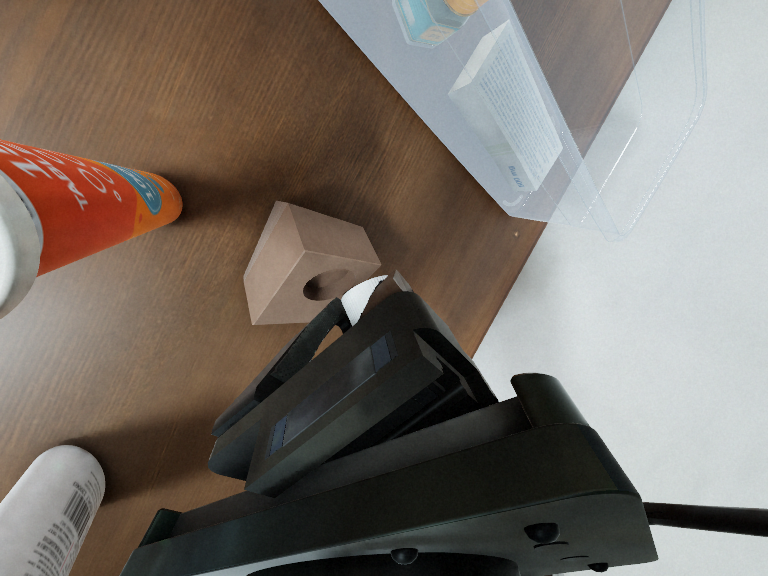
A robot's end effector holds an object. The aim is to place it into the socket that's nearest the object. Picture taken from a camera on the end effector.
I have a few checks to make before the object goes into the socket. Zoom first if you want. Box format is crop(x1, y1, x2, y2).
crop(290, 170, 470, 350)
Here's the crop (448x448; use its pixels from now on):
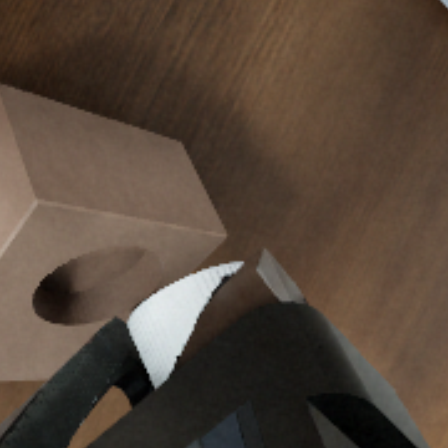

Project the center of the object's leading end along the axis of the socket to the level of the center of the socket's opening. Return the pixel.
(168, 243)

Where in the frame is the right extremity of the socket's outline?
(162, 263)

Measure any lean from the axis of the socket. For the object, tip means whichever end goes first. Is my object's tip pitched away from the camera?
No.

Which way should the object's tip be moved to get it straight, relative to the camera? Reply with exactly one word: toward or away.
away

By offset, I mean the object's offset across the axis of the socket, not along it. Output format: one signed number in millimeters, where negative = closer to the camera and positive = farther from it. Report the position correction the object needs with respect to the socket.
7.1

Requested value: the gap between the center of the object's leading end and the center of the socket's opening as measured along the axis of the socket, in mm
15.0 mm

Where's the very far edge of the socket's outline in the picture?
(115, 315)

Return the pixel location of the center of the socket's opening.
(100, 288)

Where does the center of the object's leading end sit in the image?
(193, 298)

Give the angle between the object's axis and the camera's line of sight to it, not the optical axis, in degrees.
73.2 deg

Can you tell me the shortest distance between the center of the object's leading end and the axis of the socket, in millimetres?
19.5 mm

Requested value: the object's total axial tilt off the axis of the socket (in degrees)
9.6 deg
